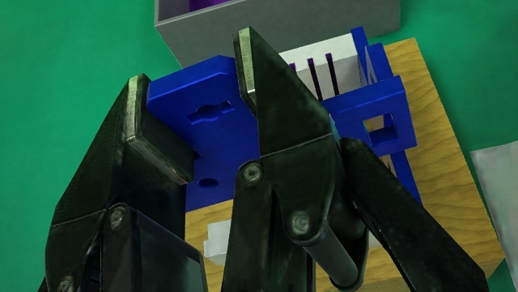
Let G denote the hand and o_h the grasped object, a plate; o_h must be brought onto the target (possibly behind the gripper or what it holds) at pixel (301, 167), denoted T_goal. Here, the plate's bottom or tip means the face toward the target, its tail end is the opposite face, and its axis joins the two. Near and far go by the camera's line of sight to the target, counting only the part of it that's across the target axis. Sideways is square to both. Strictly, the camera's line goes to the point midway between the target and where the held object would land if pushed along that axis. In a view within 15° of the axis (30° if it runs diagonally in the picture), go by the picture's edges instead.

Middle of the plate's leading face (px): (277, 179)
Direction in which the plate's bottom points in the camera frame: [0.39, 0.44, 0.81]
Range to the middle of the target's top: 22.9 cm
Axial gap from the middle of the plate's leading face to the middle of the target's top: 56.7 mm
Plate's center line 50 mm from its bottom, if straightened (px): (235, 105)
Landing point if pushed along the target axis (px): (305, 227)
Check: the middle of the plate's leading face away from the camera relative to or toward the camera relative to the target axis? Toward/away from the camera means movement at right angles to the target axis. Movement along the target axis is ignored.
Toward
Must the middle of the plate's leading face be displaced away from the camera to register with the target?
Yes
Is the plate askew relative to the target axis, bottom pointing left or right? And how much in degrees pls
Right, 7°
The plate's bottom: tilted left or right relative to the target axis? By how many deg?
Right, 7°
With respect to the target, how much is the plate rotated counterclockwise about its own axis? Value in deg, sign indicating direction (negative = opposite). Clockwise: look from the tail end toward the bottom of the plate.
-1
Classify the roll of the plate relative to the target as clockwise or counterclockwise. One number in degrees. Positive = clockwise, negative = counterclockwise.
+1
